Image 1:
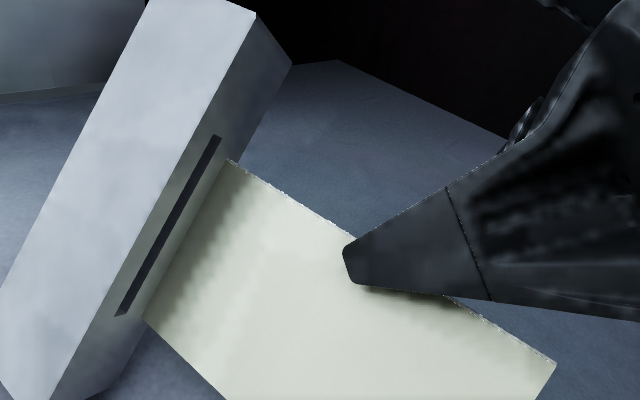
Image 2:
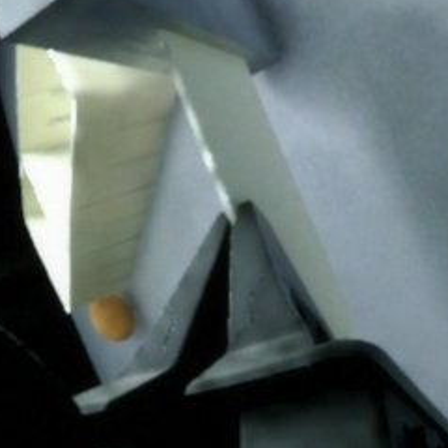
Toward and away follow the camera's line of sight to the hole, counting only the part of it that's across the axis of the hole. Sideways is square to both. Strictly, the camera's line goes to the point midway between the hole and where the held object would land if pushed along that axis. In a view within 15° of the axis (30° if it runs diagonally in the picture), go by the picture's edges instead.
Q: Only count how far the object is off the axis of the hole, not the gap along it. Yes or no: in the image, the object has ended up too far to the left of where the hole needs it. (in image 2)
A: No
